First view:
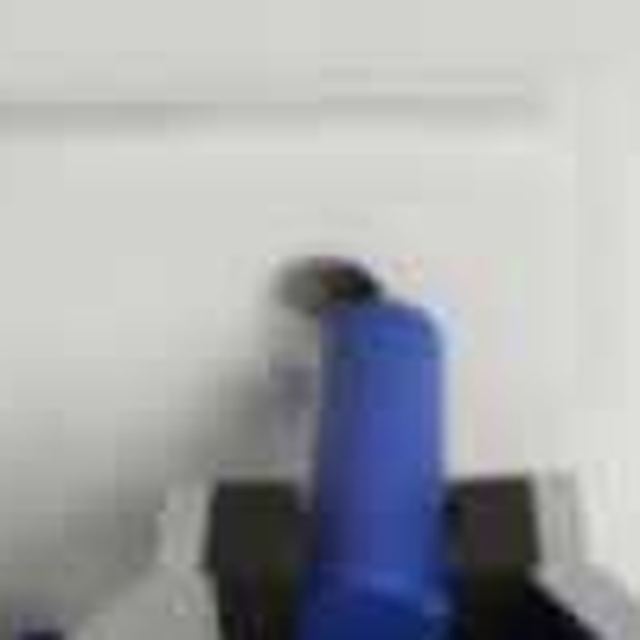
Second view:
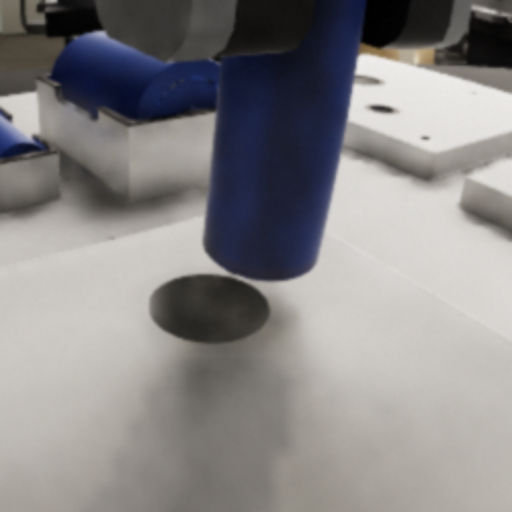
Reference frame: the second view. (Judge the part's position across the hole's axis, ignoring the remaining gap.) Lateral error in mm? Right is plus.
6.5 mm
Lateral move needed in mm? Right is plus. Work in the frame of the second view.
-6.5 mm
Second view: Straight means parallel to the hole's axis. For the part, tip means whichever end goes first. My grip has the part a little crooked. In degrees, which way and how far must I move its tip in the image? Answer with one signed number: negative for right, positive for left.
-4°
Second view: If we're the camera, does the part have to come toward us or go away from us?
toward us
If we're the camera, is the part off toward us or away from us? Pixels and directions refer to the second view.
away from us
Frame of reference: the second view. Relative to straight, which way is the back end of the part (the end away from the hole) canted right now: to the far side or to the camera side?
Camera side
